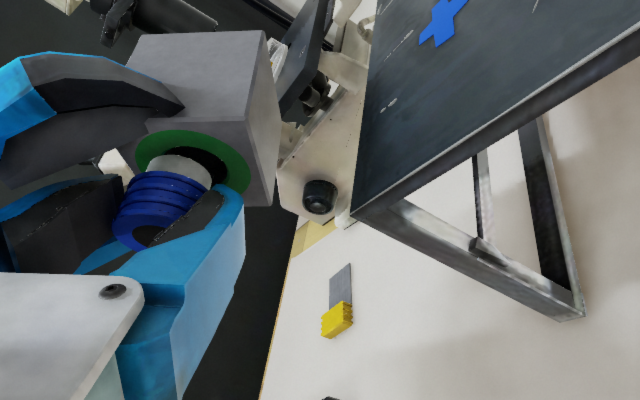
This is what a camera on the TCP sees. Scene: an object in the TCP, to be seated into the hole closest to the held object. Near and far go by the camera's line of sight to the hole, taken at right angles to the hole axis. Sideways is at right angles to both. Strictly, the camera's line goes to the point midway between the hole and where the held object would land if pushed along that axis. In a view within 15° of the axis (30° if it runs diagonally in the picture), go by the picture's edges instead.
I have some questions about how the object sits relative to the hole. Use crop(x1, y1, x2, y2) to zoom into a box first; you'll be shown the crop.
crop(70, 90, 230, 250)
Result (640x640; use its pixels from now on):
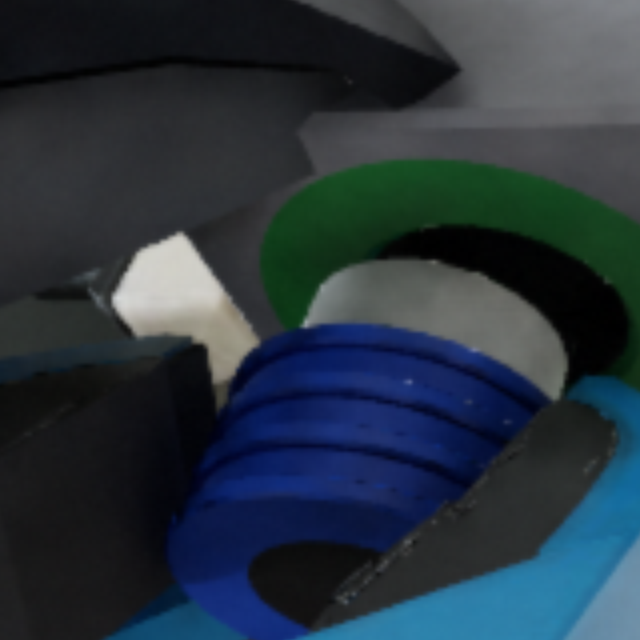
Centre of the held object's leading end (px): (443, 337)
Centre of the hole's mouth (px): (497, 319)
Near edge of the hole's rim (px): (521, 237)
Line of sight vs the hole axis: 53.1 deg
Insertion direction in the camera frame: [0.02, -0.82, 0.58]
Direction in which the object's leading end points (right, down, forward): [0.05, -0.81, 0.59]
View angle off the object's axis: 54.0 deg
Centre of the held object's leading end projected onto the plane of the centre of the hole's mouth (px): (445, 329)
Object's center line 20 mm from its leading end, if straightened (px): (406, 464)
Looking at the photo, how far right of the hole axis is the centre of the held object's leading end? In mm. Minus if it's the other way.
-5.8
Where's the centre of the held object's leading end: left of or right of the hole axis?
Left
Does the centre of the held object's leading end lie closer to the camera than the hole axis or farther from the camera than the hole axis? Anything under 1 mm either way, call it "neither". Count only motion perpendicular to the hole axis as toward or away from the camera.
Farther
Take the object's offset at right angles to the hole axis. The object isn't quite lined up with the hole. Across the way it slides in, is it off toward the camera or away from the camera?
away
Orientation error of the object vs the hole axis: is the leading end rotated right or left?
Right
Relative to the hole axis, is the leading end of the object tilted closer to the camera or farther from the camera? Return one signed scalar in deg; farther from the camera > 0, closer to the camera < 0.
+0.3
